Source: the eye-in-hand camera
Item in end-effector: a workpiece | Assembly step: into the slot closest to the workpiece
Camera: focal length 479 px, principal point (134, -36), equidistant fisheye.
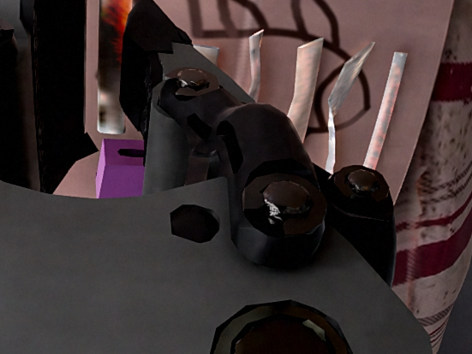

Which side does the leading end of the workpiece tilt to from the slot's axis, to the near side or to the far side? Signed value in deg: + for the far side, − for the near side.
-5
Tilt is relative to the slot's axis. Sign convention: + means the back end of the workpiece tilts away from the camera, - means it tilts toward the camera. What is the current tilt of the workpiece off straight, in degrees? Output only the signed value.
+5
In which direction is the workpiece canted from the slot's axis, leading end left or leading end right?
Right
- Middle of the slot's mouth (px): (132, 152)
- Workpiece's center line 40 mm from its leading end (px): (117, 16)
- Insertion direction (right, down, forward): [-0.16, 0.89, 0.44]
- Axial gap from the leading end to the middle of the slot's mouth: 9 mm
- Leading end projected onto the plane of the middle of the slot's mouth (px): (108, 150)
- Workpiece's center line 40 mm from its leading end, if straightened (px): (131, 25)
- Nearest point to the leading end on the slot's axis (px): (137, 135)
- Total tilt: 8 degrees
